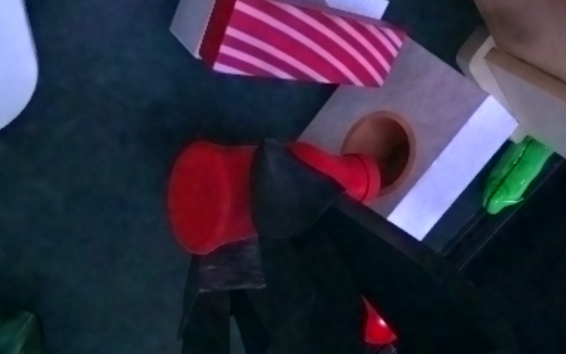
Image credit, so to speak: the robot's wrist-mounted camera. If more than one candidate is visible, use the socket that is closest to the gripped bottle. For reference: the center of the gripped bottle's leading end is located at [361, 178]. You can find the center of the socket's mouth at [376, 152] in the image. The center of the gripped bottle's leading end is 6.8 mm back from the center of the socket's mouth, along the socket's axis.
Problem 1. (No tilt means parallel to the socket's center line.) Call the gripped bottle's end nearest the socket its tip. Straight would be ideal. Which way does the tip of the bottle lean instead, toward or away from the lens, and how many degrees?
Toward the lens, 5°

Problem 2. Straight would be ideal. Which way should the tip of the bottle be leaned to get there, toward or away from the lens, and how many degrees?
Away from the lens, 5°

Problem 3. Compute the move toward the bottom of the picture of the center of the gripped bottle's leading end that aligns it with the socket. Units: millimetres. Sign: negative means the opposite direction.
-12

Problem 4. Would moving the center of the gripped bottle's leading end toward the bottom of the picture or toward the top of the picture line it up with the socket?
Up

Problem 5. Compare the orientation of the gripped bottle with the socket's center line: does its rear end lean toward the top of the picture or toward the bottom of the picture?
Down

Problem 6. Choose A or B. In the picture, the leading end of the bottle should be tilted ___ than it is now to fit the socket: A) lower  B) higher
A
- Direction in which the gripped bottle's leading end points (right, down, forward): [0.69, 0.08, 0.72]
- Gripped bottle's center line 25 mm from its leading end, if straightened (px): [325, 166]
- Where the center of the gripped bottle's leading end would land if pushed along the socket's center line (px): [369, 181]
